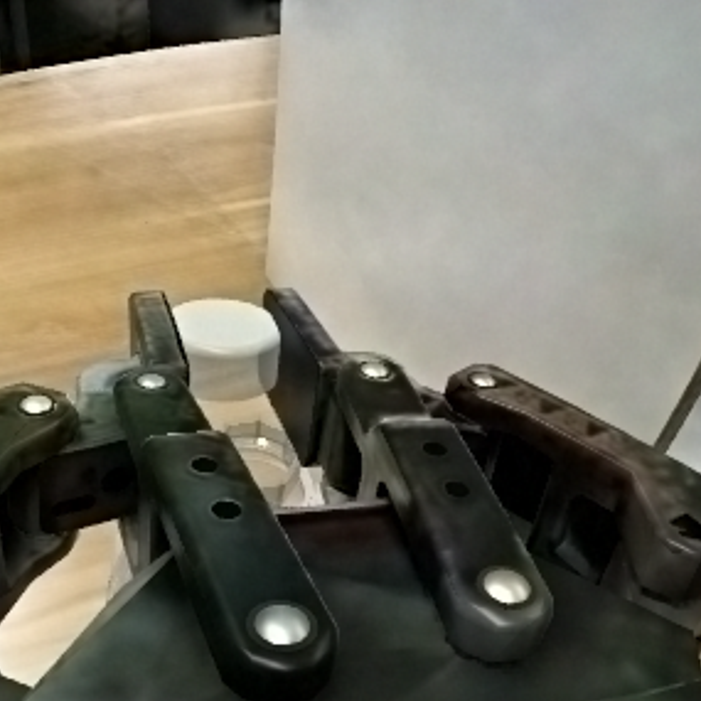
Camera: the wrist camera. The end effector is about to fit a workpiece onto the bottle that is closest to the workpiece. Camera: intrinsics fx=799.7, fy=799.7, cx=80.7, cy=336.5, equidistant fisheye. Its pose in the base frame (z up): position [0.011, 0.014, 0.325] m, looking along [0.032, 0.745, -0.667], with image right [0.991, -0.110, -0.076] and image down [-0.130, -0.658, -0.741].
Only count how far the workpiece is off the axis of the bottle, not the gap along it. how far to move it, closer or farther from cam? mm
closer, 14 mm
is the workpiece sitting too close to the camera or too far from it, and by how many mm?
too far from the camera, 14 mm
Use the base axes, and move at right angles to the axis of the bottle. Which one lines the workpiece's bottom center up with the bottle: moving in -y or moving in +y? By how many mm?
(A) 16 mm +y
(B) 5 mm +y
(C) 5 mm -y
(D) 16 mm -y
D
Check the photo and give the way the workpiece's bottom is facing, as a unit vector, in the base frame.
[-0.08, -0.25, -0.96]
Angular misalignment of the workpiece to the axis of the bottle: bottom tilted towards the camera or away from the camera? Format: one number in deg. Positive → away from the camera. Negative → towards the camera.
-15
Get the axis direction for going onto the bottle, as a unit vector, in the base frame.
[0.00, 0.00, -1.00]
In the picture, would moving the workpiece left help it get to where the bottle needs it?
No
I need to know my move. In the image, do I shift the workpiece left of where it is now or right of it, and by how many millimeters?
Right of it, 9 mm
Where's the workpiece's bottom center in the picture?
[218, 370]
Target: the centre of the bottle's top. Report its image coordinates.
[254, 451]
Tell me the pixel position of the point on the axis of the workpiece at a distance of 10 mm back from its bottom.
[221, 327]
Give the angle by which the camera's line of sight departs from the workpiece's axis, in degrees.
61 degrees
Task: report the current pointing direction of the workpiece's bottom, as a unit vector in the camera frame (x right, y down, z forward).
[0.03, 0.89, 0.45]
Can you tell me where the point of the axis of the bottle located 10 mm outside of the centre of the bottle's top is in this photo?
[258, 419]
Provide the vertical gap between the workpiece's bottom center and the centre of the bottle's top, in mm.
9 mm
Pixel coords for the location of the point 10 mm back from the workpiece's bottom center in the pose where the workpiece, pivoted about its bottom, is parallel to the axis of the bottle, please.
[220, 335]
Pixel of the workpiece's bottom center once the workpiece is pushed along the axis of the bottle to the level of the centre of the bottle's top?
[216, 399]
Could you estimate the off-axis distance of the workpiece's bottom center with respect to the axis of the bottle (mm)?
16 mm
